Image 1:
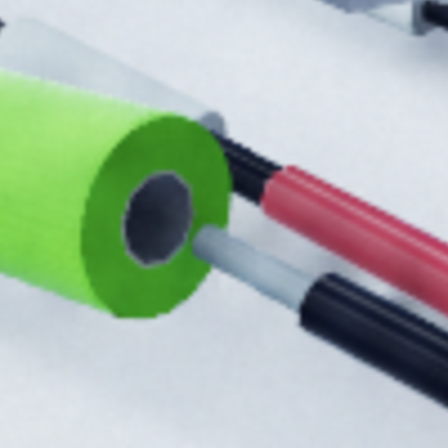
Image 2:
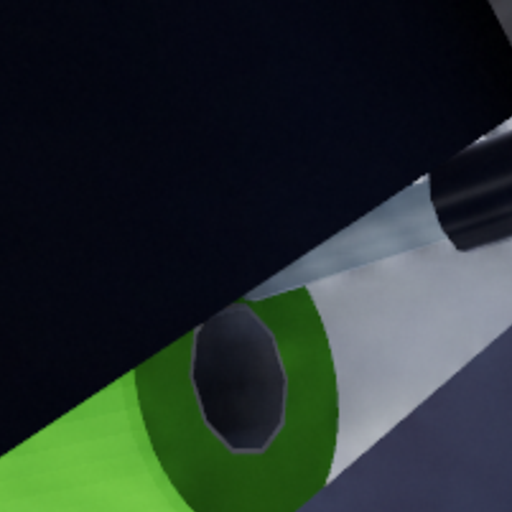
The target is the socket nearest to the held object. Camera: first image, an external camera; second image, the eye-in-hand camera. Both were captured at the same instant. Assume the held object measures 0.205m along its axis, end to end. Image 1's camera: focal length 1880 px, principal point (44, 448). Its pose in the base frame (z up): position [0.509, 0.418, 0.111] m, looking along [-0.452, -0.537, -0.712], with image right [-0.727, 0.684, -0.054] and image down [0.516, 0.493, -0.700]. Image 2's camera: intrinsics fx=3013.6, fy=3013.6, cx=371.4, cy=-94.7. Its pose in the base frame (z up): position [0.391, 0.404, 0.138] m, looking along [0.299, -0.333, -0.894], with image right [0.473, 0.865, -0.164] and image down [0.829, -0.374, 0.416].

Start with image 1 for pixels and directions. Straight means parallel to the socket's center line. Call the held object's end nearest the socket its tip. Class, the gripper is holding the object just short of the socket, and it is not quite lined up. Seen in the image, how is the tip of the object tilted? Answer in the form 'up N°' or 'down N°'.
up 8°
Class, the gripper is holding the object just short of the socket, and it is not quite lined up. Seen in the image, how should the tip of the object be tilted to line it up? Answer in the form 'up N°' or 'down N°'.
down 8°
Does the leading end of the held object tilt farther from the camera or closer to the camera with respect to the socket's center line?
Closer
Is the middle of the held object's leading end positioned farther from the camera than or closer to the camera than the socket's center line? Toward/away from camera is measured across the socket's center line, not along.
Farther
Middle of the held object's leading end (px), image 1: (204, 241)
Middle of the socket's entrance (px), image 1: (158, 219)
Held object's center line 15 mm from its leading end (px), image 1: (382, 335)
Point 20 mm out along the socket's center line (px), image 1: (402, 295)
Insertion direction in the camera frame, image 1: [-0.65, -0.30, 0.70]
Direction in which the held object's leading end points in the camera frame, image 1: [-0.67, -0.45, 0.59]
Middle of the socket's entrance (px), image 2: (239, 377)
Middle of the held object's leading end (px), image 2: (245, 274)
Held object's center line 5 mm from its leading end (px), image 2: (348, 240)
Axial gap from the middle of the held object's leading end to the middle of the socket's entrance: 0.5 mm
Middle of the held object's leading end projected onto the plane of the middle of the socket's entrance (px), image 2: (235, 277)
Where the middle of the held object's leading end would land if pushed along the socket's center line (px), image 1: (198, 239)
